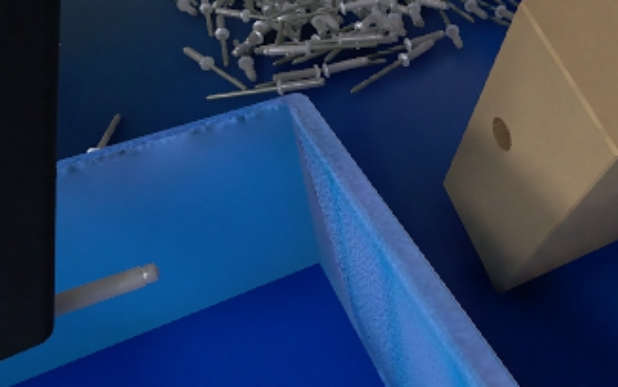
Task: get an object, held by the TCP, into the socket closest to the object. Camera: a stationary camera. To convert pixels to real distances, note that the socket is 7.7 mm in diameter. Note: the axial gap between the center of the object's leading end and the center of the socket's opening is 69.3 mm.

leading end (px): (159,270)
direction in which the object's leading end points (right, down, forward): [0.88, -0.26, 0.40]
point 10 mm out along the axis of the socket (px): (460,148)
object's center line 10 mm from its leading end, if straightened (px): (92,294)
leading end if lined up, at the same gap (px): (157,253)
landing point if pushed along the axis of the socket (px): (518,142)
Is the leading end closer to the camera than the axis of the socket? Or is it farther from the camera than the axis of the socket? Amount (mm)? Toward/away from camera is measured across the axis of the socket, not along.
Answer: closer, 6.4 mm
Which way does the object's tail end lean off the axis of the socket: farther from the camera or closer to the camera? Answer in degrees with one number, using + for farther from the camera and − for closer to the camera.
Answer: -0.5
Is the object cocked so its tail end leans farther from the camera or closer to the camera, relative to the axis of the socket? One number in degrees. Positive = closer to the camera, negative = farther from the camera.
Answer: 0.5
